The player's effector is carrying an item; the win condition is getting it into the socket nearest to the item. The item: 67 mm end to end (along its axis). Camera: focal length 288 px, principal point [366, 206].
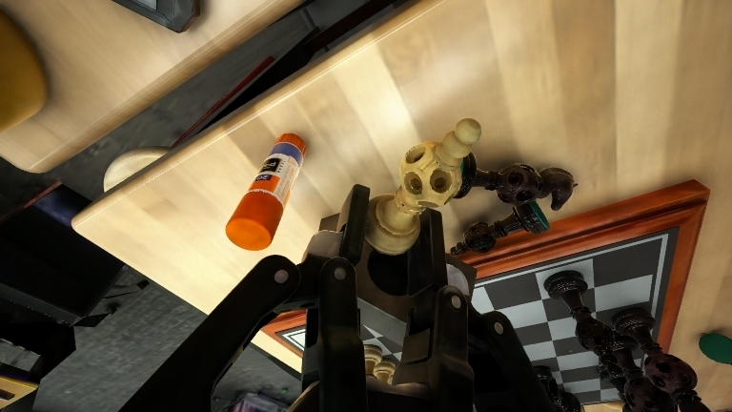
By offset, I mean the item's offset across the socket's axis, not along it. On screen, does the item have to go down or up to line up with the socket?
Down
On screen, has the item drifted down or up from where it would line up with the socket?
Up
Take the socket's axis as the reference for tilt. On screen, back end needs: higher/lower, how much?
Higher, 2°
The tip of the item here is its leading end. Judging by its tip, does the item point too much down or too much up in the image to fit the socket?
up
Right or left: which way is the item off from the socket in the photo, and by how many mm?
Left, 12.9 mm
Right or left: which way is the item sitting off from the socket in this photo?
left
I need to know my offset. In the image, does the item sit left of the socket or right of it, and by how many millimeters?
Left of it, 12.9 mm
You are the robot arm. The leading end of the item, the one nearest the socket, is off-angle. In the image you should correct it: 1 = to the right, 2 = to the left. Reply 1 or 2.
1
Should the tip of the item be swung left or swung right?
It should be swung right.
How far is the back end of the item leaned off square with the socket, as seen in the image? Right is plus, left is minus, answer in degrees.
4°
